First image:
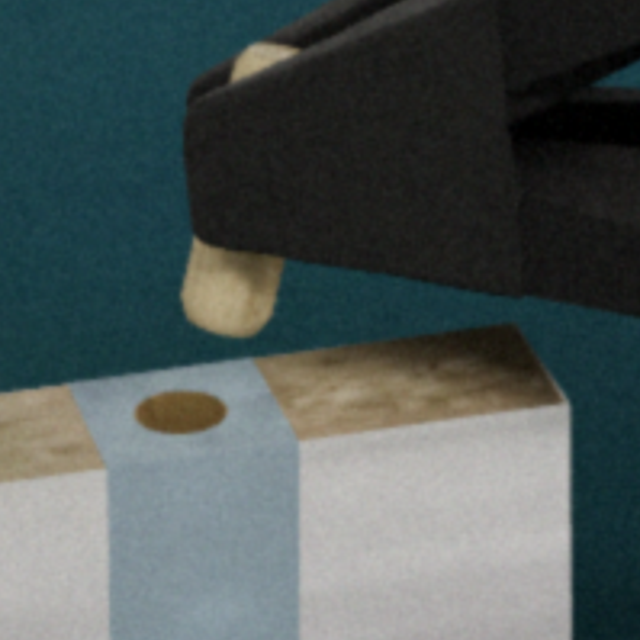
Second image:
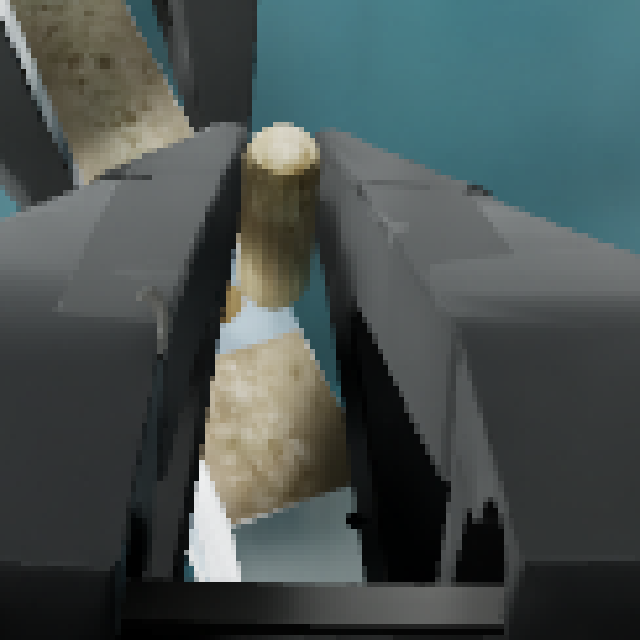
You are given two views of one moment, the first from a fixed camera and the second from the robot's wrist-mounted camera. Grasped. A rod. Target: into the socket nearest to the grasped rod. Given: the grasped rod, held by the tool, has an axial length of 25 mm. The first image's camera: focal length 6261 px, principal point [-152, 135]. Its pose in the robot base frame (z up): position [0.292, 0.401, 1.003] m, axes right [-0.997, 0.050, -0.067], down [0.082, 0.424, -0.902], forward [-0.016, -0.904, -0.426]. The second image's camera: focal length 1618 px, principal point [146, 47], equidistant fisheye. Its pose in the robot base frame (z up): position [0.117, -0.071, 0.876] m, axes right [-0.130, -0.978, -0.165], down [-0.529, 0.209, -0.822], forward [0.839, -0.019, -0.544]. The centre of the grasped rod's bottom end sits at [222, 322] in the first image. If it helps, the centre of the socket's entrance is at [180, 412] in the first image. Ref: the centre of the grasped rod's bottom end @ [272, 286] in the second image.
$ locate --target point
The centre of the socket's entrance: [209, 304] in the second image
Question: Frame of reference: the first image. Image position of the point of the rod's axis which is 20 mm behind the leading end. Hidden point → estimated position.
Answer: [272, 108]
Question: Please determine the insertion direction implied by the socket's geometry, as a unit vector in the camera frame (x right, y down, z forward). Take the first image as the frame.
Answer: [0.07, 0.90, 0.43]
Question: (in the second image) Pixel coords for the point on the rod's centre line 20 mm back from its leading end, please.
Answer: [281, 178]
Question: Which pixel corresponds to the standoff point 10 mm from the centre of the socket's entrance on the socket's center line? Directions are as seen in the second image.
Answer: [197, 239]
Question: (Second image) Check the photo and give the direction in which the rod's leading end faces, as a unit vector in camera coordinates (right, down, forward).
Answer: [0.02, 0.67, 0.74]
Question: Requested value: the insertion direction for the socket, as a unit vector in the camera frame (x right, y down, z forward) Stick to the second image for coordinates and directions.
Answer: [0.17, 0.82, 0.54]
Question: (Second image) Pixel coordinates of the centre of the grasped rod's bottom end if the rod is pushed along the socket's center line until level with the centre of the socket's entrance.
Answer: [277, 316]
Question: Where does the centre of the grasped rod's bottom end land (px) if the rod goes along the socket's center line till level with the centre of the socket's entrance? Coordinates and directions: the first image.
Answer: [224, 370]
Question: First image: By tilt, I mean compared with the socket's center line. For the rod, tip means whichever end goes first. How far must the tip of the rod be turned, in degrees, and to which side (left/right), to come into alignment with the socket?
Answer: 15.0 degrees, right
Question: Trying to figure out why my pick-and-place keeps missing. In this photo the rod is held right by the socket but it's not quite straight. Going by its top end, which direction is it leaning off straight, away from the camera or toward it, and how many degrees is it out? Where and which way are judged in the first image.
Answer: Away from the camera, 7.8°
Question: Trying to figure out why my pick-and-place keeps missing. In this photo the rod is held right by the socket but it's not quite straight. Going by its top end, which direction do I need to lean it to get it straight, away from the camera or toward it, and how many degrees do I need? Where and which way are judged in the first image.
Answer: Toward the camera, 7.8°
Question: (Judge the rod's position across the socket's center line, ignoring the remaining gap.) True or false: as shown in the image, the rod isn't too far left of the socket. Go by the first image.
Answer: True
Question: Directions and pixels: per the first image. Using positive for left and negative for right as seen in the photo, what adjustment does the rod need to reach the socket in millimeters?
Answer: +4.0 mm
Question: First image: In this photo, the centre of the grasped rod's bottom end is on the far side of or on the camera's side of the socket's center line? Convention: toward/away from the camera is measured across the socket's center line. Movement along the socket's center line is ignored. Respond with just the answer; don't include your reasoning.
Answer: Far side
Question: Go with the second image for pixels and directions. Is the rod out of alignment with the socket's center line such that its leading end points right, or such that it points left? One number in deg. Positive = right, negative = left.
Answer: -7.2
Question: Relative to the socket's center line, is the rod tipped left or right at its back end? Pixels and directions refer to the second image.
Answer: Right
